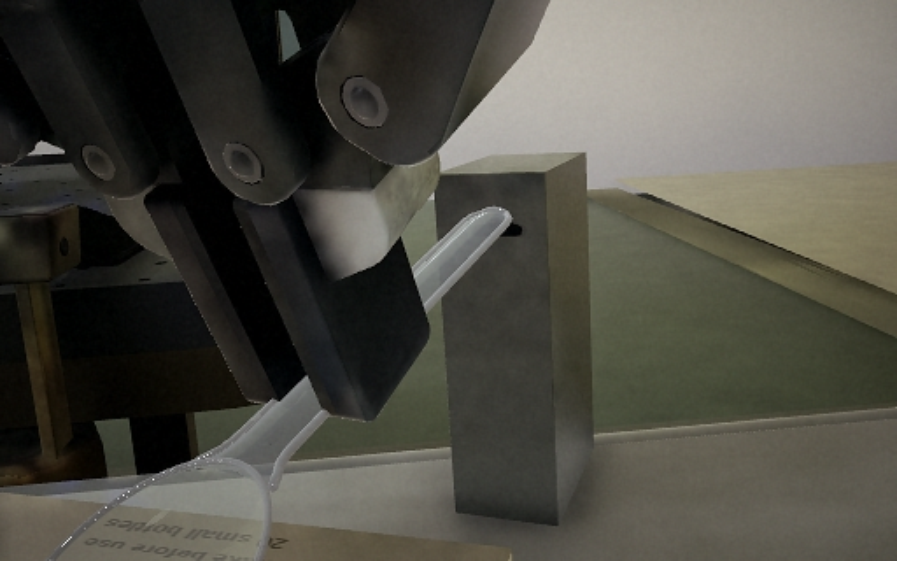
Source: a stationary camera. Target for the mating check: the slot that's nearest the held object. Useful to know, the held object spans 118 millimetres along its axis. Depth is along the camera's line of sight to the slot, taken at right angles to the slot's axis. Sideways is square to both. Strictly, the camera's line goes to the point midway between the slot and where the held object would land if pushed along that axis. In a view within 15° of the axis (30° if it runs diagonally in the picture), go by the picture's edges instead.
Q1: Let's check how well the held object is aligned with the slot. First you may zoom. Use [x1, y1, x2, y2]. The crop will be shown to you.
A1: [380, 140, 560, 320]
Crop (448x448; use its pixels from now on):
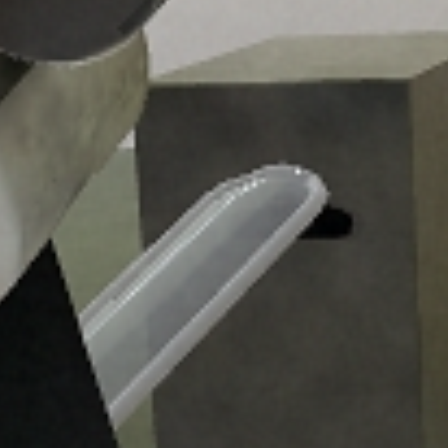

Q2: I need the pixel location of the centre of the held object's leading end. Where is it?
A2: (287, 173)

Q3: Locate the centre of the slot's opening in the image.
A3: (289, 221)

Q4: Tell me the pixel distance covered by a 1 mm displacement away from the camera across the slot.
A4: 10.9

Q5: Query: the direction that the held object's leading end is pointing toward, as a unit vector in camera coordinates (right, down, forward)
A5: [0.47, -0.49, 0.73]

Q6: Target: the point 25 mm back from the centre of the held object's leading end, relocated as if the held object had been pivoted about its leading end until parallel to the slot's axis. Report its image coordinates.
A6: (184, 228)

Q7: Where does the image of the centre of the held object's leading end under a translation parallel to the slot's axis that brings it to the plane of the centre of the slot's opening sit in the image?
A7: (317, 157)

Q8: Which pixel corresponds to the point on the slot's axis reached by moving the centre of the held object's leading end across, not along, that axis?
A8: (258, 239)

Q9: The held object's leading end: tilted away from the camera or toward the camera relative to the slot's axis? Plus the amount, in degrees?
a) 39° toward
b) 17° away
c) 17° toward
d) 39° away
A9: c

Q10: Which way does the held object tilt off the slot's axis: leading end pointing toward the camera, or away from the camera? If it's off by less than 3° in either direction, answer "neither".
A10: Toward

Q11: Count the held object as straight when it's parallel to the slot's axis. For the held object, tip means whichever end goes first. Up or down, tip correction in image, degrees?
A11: Down 10°

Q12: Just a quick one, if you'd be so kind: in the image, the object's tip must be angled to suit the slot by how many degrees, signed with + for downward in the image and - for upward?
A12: +10°

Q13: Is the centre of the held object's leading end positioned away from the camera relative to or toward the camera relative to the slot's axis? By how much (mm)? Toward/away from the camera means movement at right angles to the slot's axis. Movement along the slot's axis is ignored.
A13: Toward, 5.0 mm

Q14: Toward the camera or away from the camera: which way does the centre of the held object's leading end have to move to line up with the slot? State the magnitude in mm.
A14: Away, 5.0 mm
